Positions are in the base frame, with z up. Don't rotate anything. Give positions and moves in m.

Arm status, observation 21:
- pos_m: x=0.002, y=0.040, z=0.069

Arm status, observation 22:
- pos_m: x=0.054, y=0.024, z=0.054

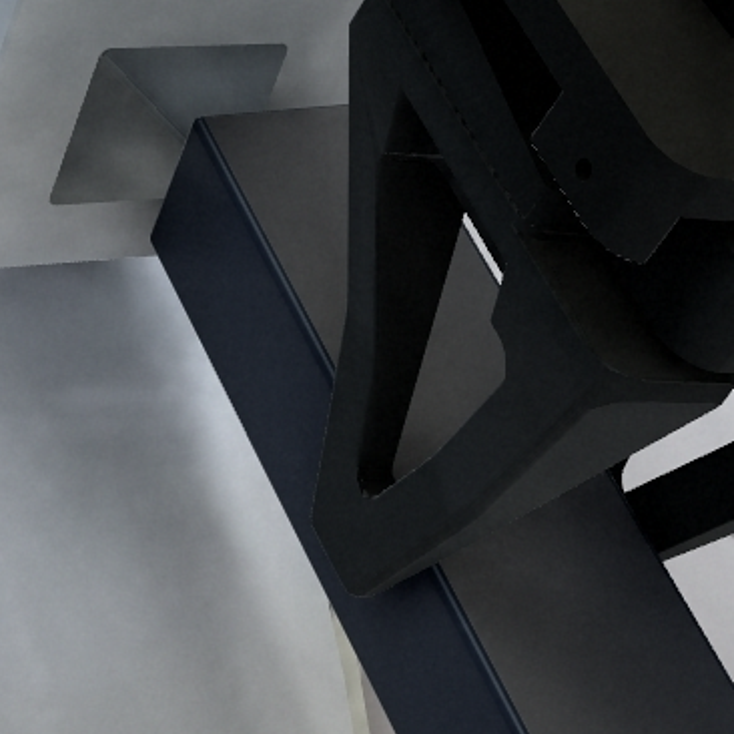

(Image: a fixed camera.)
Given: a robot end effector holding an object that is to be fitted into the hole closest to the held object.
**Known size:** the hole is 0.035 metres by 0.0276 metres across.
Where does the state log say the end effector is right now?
x=0.054, y=0.024, z=0.054
